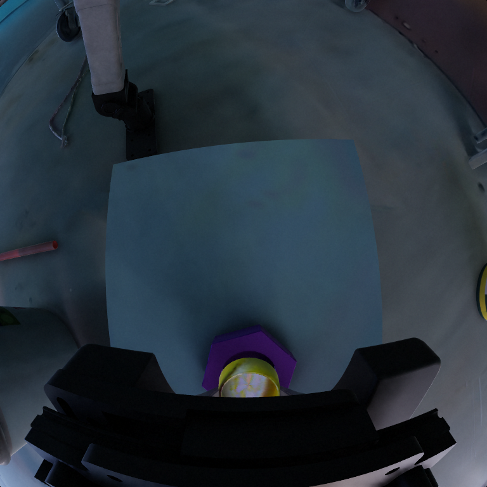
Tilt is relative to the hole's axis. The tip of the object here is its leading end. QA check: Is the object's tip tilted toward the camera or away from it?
The tip is tilted 4° toward the camera.
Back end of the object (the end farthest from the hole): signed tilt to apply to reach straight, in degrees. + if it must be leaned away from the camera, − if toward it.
-4°
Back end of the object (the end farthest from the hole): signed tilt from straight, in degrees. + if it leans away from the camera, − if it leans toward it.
4°
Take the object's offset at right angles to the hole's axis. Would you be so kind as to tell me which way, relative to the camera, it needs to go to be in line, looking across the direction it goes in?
Away from the camera
